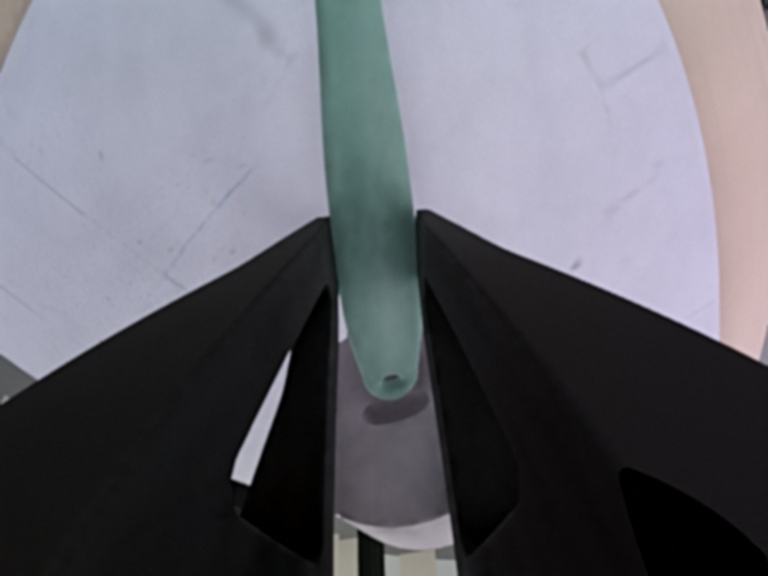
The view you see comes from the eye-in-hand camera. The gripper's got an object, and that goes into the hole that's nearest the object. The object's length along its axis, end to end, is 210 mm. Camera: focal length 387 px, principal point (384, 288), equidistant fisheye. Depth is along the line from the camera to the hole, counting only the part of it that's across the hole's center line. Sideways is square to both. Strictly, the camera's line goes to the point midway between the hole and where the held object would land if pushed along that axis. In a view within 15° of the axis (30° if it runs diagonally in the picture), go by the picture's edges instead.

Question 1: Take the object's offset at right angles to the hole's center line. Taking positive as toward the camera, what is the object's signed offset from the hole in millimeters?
-2.1 mm
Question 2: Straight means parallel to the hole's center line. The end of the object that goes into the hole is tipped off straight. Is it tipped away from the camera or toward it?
toward
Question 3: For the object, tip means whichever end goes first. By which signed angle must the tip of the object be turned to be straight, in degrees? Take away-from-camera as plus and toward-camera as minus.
+7°
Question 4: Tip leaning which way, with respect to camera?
Toward the camera.
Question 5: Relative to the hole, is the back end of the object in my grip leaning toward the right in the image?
Yes
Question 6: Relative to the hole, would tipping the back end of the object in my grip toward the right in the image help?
No
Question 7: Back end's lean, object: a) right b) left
a
